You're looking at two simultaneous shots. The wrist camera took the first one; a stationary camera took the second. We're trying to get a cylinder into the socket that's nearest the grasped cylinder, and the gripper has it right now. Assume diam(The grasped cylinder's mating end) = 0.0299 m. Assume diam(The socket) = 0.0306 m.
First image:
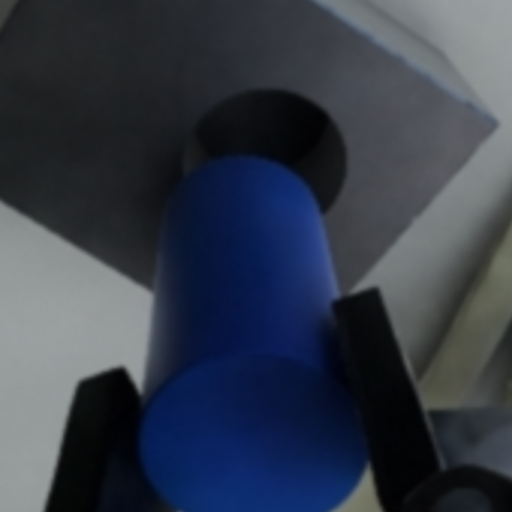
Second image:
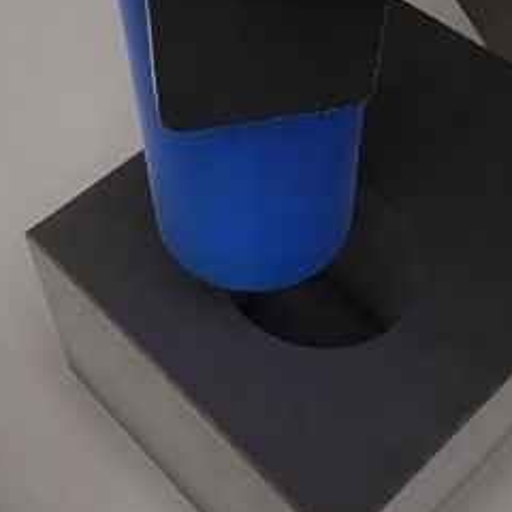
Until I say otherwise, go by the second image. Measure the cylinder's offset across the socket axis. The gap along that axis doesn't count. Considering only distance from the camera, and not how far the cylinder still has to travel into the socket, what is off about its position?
It is too far from the camera
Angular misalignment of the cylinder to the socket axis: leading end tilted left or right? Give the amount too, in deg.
right, 1°
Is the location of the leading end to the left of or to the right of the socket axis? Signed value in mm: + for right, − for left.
-10.3
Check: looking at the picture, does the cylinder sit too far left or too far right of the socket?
Too far left
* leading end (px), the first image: (240, 226)
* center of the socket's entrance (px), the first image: (264, 166)
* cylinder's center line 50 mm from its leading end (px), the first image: (249, 402)
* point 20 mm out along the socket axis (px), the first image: (269, 213)
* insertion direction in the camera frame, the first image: [0.07, -0.37, 0.93]
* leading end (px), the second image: (252, 209)
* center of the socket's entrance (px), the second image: (318, 257)
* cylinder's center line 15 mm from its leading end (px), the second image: (250, 146)
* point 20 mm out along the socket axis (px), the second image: (327, 175)
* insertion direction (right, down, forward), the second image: [0.07, 0.63, 0.77]
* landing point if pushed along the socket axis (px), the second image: (252, 222)
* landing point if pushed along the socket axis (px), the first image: (240, 218)
